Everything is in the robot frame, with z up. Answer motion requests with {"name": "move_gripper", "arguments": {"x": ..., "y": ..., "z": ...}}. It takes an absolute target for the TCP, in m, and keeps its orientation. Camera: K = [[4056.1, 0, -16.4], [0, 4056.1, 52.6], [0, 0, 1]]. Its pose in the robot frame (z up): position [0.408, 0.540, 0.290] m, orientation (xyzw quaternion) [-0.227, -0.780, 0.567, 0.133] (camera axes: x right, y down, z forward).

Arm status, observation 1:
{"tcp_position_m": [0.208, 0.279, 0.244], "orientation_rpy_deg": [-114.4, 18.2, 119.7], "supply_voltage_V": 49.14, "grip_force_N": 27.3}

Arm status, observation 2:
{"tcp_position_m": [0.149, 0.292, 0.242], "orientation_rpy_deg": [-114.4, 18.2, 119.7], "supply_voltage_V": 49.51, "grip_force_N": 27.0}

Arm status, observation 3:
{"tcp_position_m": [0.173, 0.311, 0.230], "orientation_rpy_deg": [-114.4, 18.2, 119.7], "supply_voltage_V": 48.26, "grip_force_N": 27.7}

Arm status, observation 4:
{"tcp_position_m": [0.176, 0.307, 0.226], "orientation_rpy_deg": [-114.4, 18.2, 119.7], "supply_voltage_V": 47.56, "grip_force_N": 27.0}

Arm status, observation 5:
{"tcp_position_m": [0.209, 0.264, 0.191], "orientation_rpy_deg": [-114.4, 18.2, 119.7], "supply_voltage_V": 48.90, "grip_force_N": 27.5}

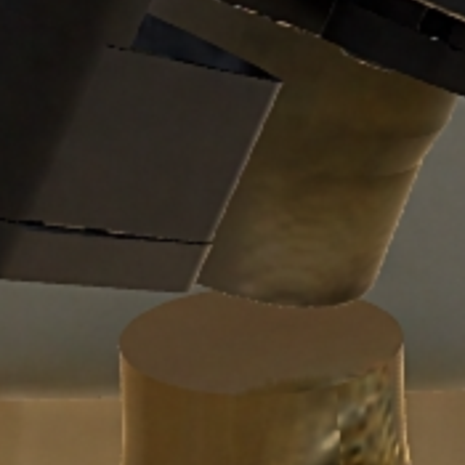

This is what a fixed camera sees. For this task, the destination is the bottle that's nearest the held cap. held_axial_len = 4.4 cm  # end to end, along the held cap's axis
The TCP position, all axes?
[0.209, 0.264, 0.191]
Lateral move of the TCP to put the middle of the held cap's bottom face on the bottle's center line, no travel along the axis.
{"name": "move_gripper", "arguments": {"x": 0.206, "y": 0.265, "z": 0.191}}
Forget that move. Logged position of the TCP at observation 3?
[0.173, 0.311, 0.230]
